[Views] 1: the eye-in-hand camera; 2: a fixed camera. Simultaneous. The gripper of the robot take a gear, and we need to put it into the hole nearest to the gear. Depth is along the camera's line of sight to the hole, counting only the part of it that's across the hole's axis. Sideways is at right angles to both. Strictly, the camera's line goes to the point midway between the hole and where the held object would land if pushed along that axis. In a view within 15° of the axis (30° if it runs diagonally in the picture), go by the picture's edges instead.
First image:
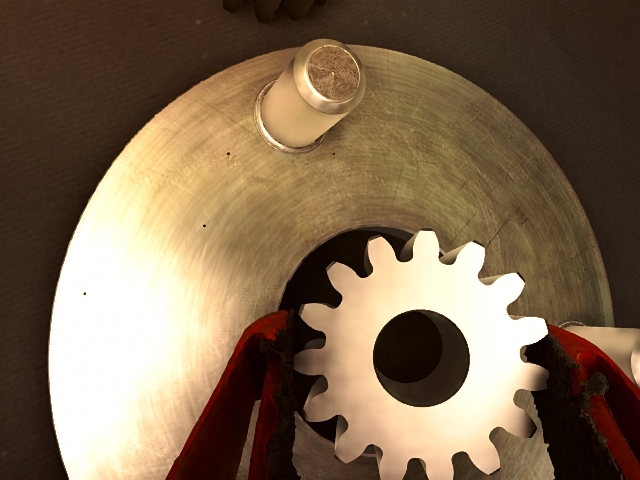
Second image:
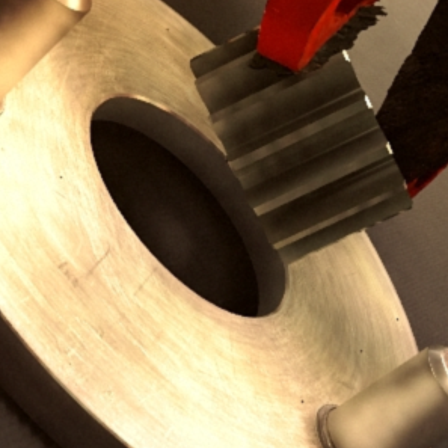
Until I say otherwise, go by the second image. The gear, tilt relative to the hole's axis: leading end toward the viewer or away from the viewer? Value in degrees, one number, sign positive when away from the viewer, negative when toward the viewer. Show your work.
If it were straight, the gear would be seen about 67° from end-on
It's seen about 85° from end-on
Its tail end leans 85 - 67 = 18° away from the viewer, so its leading end points toward the viewer
=> -18

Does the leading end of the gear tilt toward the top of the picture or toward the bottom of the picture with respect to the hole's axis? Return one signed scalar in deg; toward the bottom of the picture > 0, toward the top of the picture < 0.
-15

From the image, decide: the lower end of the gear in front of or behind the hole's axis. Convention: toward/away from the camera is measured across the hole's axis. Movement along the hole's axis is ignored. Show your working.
The second image: leading end at [239, 162], hole at [194, 201]
The first image: leading end at [405, 345], hole at [383, 337]
Let g be the gap along the axis, d the offset away from the second image's camera, and s the offset downward in the second image
s ≈ -0.2 mm
In the second image it looks 11.0 mm out along the axis: 0.9 g + 0.43 d = 11.0
In the first image it looks 4.5 mm out along the axis: 0.45 g - 0.59 d - 0.67 s = 4.5
Solving: g = 11.5 mm, d = 1.4 mm
=> Behind

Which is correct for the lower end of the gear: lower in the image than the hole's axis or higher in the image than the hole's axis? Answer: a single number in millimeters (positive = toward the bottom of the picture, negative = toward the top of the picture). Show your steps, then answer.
Leading end at [239, 162], hole at [194, 201]
Gap along the axis ≈ 11.6 mm
Pushed straight in, it lands at [196, 198]
Its miss has a component of 1.2 px toward the top of the picture
Scale that way ≈ 5.3 px/mm
Offset = 1.2 / 5.3 = 0.2 mm
=> -0.2

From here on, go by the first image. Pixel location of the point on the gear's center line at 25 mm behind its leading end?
[421, 357]

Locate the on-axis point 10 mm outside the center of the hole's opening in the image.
[405, 339]

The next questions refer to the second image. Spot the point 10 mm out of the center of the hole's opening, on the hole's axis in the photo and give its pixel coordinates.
[232, 170]

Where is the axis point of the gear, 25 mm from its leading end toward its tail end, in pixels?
[363, 103]

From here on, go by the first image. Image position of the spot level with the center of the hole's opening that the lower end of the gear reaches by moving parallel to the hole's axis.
[380, 342]

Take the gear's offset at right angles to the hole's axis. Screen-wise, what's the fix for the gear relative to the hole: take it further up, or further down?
Take it further up on the screen.

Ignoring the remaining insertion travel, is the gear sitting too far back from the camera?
No.

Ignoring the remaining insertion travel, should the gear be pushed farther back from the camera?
Yes.
